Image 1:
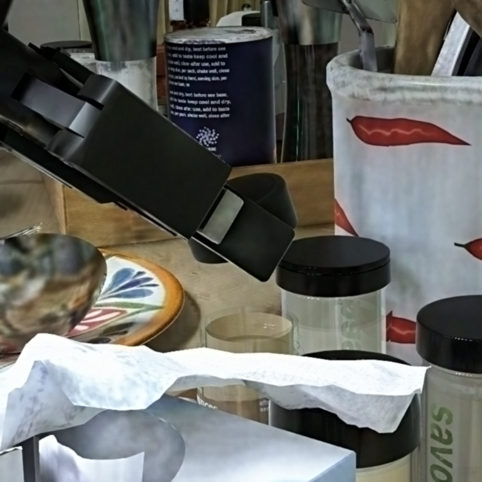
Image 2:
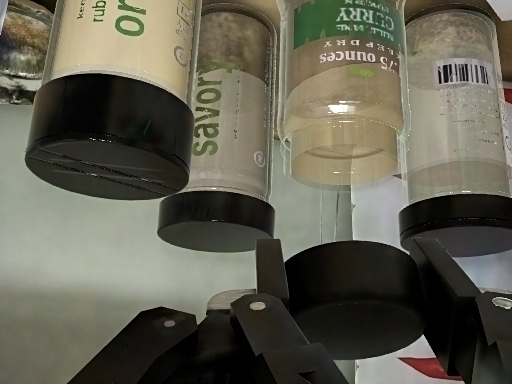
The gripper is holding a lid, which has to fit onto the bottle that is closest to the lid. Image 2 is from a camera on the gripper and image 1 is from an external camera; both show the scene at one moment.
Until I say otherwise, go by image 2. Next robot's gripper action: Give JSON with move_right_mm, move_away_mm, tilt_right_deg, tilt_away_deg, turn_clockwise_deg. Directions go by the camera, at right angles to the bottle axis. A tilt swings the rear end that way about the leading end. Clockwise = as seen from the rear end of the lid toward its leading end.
{"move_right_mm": 0.0, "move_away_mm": 0.2, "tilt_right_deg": -5, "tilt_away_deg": 17, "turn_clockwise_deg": 0}
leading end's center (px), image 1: (245, 237)
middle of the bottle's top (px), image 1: (248, 322)
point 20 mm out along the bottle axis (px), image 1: (246, 271)
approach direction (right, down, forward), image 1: [0.04, 0.96, 0.28]
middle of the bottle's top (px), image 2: (343, 172)
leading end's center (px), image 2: (345, 278)
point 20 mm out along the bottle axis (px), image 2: (344, 234)
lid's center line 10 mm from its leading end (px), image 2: (349, 310)
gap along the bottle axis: 33.1 mm
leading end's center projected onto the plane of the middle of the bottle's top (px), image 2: (343, 172)
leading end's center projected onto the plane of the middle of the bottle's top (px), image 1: (248, 322)
